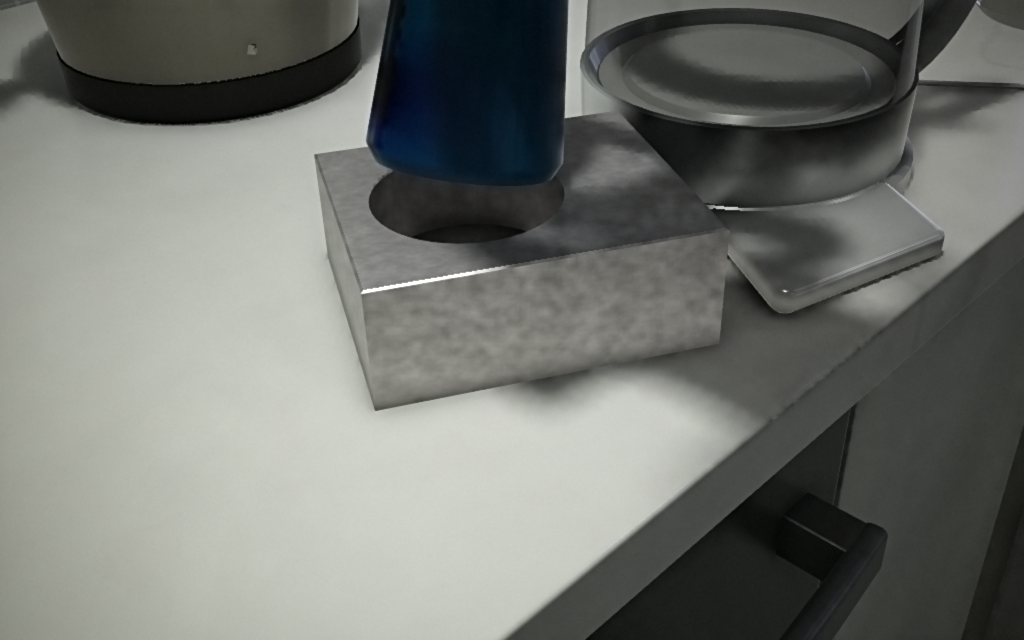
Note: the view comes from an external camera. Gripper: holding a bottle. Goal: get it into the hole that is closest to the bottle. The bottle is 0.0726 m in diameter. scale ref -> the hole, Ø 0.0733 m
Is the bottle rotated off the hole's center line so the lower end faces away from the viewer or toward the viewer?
toward

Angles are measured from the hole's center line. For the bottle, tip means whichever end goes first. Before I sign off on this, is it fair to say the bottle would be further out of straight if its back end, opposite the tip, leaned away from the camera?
Yes

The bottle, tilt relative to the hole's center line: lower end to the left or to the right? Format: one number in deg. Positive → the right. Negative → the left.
-9.0

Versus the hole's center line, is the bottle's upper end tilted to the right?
yes
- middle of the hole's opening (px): (466, 195)
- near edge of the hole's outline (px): (469, 243)
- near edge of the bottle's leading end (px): (468, 184)
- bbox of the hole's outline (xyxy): [369, 152, 564, 243]
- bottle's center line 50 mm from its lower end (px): (477, 26)
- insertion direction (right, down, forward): [0.03, 0.83, 0.56]
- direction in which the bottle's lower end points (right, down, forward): [-0.12, 0.94, 0.31]
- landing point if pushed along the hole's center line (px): (464, 195)
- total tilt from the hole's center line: 17.8°
